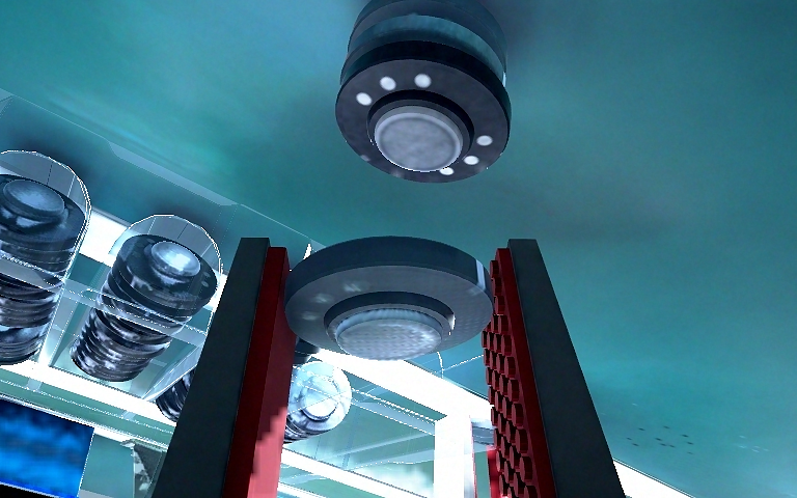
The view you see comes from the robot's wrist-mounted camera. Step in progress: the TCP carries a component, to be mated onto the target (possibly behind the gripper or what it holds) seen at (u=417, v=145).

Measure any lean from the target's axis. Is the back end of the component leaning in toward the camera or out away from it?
toward

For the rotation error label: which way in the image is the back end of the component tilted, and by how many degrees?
Right, 11°

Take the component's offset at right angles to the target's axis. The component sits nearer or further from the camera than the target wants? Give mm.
Further, 2 mm.

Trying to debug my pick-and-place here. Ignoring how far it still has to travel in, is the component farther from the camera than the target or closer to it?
Farther
